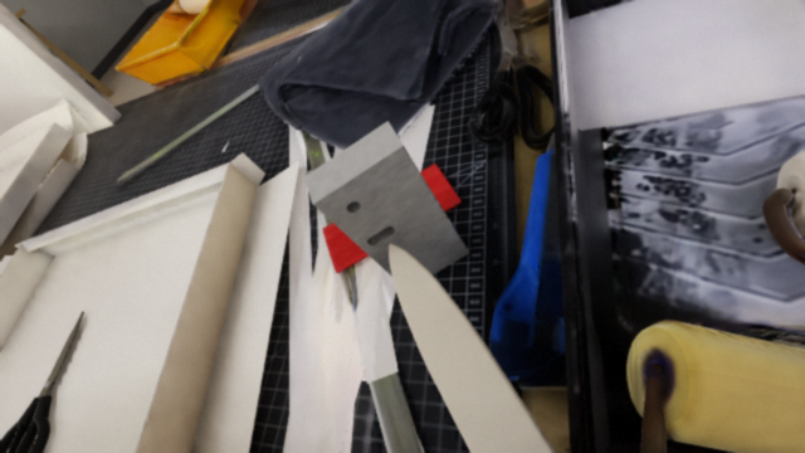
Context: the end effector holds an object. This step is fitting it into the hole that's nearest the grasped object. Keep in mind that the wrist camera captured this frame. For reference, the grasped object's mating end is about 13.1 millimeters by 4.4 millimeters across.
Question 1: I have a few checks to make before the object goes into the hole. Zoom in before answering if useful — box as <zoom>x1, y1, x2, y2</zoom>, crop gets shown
<zoom>350, 200, 490, 340</zoom>
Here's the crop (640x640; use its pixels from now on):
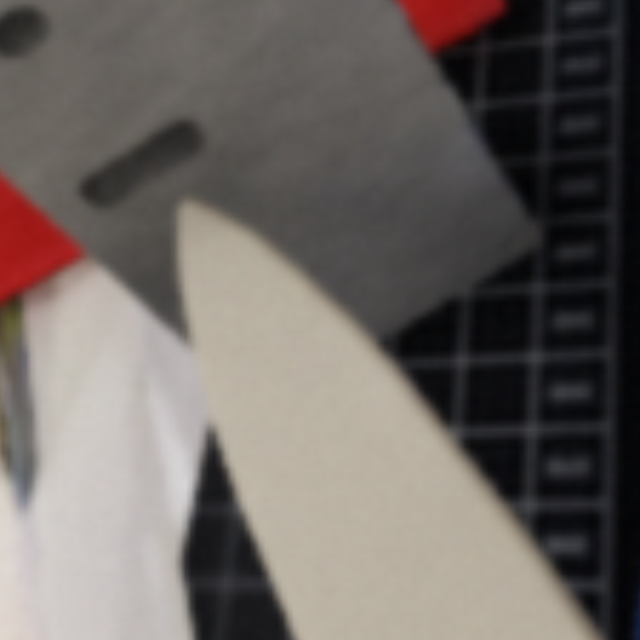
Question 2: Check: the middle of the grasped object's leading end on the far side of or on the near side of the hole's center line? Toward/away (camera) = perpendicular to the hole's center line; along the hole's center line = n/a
far side
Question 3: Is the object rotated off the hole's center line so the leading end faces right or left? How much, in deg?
left, 4°
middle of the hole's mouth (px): (143, 164)
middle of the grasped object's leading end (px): (188, 203)
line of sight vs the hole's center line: 50°
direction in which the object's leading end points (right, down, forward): [-0.41, -0.66, 0.63]
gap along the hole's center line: 4 mm
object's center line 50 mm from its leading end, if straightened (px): (361, 590)
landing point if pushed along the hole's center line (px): (176, 177)
